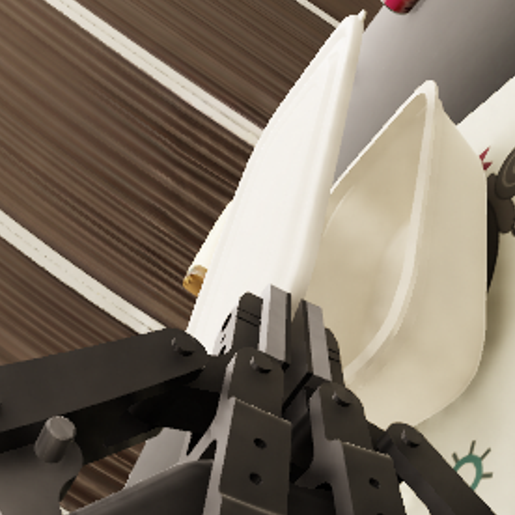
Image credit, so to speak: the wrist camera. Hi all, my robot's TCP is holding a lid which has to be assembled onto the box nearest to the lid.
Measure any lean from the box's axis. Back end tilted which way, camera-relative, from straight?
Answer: Toward the camera.
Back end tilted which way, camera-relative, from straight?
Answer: Toward the camera.
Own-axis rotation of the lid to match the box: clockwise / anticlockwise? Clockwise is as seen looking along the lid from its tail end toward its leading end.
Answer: Anticlockwise
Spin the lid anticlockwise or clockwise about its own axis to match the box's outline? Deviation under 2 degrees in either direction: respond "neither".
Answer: Anticlockwise
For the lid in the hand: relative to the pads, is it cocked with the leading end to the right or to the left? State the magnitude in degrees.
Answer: Can't tell exactly from this view: probably between 68.0 degrees right and 98.0 degrees right. A closer look or another angle would help.
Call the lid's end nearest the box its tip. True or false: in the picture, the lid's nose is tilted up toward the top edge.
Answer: True
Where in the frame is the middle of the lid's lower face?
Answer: [274, 209]
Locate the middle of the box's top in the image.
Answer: [342, 246]
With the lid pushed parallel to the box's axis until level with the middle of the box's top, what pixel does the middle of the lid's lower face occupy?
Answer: [339, 250]
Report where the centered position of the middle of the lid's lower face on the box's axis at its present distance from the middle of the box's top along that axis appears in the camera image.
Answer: [277, 205]
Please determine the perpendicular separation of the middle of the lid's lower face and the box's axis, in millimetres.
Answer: 2.1 mm
